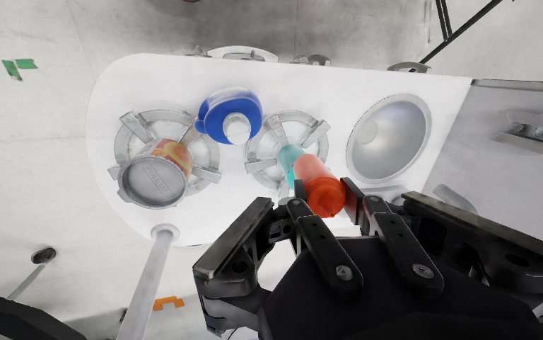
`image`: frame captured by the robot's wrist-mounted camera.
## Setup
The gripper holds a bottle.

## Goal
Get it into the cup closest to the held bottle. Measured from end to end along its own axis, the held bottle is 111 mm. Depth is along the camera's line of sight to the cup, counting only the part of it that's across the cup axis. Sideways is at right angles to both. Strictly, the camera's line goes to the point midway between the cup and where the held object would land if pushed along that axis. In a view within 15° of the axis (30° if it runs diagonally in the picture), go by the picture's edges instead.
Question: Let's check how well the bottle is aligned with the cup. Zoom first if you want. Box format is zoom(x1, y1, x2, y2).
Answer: zoom(240, 100, 430, 290)
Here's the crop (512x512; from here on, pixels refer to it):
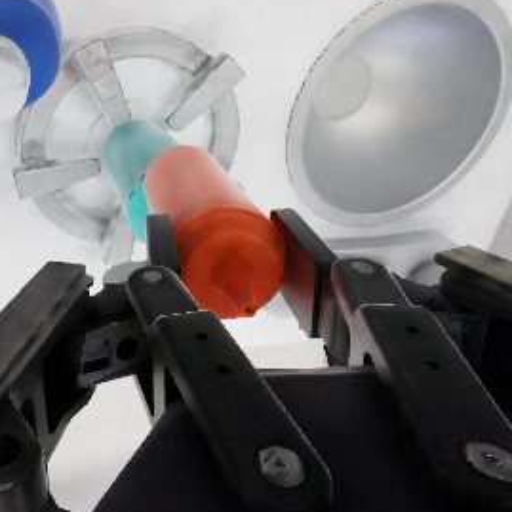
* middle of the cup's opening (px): (176, 205)
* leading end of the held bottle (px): (183, 183)
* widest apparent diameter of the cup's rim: 99 px
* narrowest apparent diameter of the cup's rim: 79 px
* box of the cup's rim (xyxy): [128, 160, 221, 246]
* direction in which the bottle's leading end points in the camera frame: [0.02, -0.28, 0.96]
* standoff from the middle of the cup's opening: 7.6 mm
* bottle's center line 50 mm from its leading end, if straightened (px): (234, 245)
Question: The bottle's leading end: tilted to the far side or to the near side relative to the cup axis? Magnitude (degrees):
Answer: far side, 16.8°
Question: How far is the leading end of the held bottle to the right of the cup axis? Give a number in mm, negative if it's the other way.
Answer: 8.4
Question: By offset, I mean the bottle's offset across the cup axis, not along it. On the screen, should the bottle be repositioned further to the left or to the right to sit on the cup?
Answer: It should be repositioned further to the left.
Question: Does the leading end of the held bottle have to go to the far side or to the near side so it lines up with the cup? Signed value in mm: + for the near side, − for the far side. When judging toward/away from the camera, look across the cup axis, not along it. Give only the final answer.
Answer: -12.5
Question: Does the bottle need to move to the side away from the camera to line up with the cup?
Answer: Yes
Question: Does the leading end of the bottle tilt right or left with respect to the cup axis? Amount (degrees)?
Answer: right, 3.9°
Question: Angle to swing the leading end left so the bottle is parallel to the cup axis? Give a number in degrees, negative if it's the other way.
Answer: 3.9
